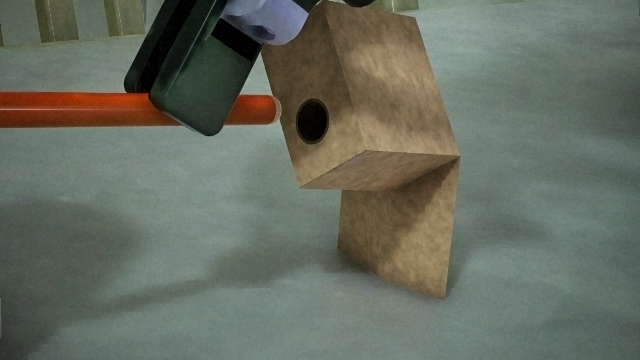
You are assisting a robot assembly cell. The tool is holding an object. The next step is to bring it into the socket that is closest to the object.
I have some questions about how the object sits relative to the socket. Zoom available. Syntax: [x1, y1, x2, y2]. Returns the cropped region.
[240, 50, 370, 180]
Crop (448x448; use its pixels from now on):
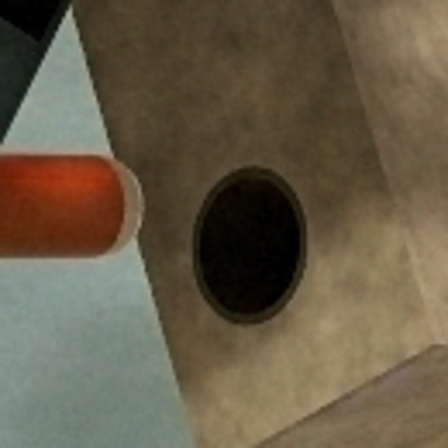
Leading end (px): [112, 206]
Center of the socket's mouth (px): [249, 246]
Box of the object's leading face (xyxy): [78, 155, 148, 257]
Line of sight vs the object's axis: 47°
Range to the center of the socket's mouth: 33.7 cm
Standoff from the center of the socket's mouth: 16.7 mm
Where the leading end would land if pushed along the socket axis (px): [257, 219]

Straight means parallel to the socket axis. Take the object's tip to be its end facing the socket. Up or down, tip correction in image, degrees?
Down 4°

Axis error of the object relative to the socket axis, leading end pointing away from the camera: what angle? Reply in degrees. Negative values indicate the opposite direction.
-1

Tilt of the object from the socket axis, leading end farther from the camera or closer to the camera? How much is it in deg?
1° closer

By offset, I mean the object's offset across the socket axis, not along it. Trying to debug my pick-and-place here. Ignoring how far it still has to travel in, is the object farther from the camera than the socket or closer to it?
Closer

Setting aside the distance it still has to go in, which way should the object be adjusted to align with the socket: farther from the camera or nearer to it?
Farther
